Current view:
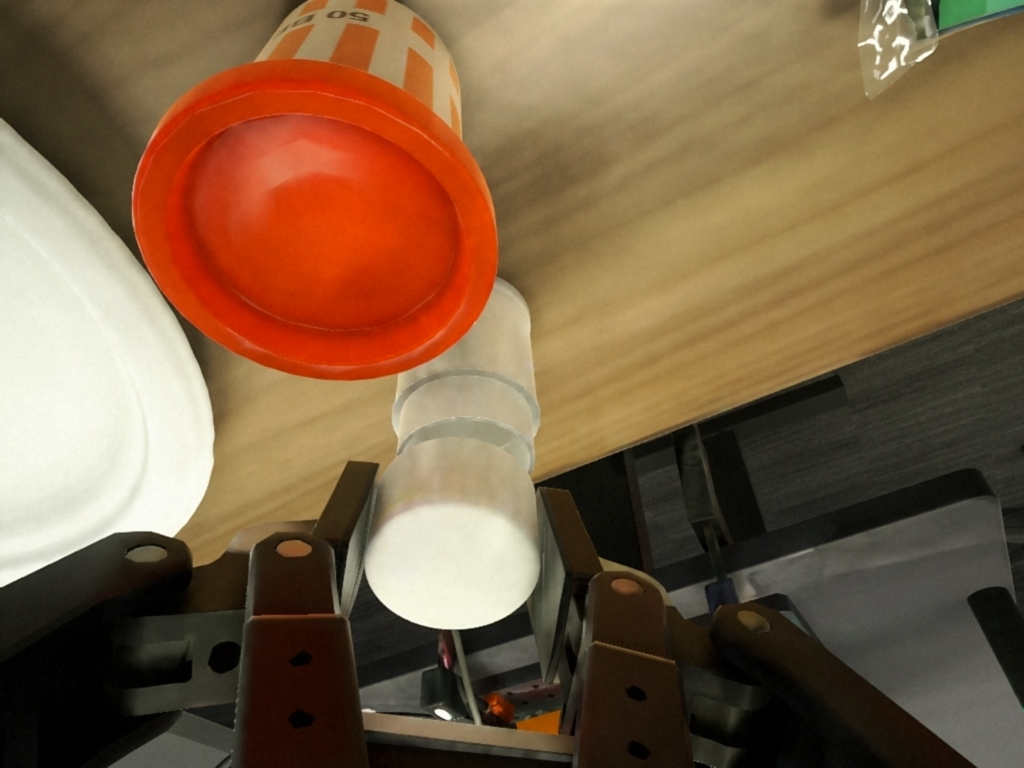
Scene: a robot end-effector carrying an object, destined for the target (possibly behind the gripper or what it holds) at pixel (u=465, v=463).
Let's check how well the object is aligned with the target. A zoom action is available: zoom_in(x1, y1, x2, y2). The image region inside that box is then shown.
zoom_in(320, 340, 650, 670)
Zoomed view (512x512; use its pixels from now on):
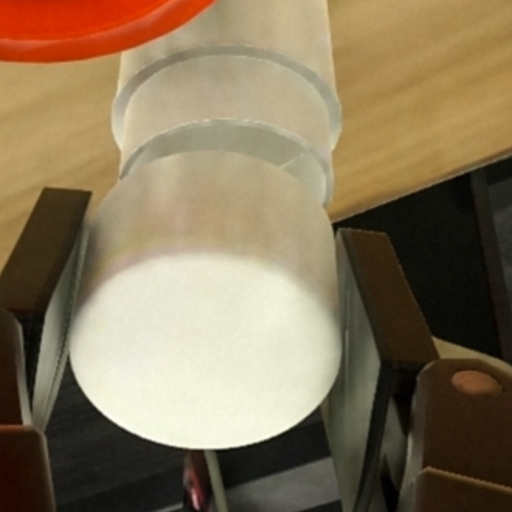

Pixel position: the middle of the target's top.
x=226, y=191

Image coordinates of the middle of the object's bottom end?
x=211, y=250

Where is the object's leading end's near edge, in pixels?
x=214, y=148

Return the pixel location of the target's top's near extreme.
x=228, y=119

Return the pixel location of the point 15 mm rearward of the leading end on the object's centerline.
x=206, y=331

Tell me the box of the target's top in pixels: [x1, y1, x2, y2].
[118, 119, 334, 254]

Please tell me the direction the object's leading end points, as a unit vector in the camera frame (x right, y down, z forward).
[-0.03, -0.51, 0.86]

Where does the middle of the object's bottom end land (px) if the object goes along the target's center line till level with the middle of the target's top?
x=213, y=198

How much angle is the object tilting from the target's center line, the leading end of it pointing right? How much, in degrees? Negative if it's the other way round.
1.1

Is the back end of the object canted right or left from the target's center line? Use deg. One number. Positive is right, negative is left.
-1.1

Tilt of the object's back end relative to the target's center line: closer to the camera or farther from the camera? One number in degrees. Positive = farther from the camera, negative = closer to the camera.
-15.0

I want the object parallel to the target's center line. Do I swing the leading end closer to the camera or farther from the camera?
closer

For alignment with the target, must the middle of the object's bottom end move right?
yes

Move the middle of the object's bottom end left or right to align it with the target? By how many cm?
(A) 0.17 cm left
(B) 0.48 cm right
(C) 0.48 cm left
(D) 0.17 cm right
D

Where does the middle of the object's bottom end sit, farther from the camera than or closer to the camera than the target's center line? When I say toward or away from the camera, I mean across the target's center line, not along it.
farther

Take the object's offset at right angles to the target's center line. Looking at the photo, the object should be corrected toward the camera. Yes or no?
Yes
